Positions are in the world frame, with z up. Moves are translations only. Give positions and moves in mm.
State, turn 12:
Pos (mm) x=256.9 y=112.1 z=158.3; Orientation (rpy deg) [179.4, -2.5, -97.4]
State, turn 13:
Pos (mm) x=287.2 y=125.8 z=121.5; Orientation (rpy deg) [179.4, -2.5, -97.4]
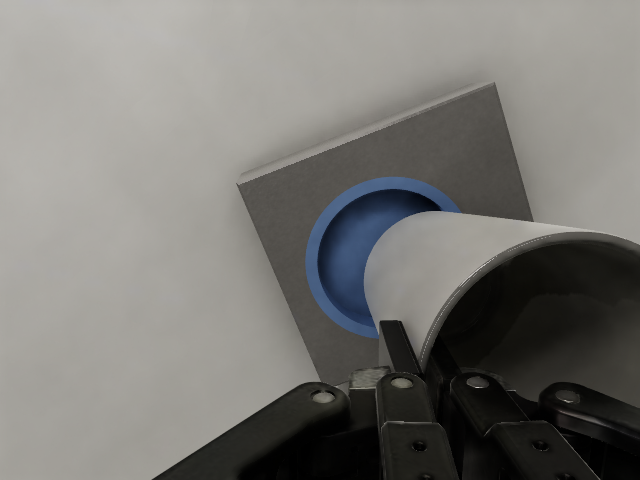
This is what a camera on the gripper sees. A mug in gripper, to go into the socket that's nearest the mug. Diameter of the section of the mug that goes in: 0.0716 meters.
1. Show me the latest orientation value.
[179.4, -2.5, -97.4]
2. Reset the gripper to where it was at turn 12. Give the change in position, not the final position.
x=-30.3 y=-13.7 z=36.8
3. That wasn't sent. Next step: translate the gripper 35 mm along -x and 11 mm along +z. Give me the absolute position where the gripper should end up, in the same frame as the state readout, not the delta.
x=252.2 y=125.8 z=132.5
